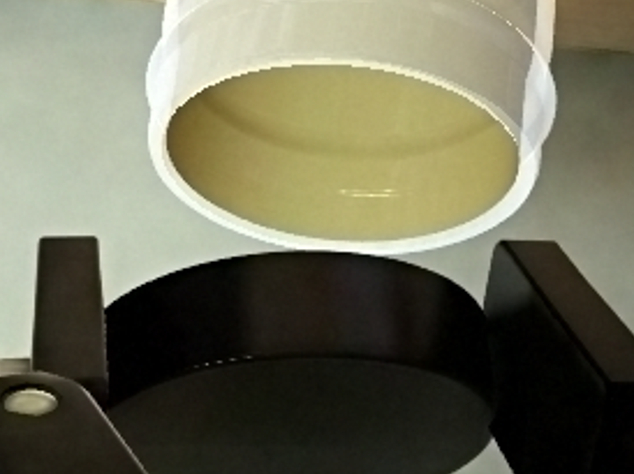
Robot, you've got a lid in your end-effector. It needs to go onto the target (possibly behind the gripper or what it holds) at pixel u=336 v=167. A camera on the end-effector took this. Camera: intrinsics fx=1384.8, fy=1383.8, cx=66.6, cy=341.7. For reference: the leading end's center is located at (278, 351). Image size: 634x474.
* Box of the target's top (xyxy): [145, 55, 540, 256]
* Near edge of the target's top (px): (353, 54)
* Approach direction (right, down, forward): [0.18, -0.91, 0.37]
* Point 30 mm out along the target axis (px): (308, 403)
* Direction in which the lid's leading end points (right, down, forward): [0.00, -0.89, 0.45]
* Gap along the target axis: 16.9 mm
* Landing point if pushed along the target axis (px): (294, 233)
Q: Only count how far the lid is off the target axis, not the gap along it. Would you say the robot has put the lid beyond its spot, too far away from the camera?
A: Yes
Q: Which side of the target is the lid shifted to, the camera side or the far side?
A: The far side, 17.7 mm.
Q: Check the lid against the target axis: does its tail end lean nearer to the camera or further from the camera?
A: Nearer
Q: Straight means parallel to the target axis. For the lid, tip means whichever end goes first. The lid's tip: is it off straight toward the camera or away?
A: Away, by 4°.
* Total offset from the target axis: 18.2 mm
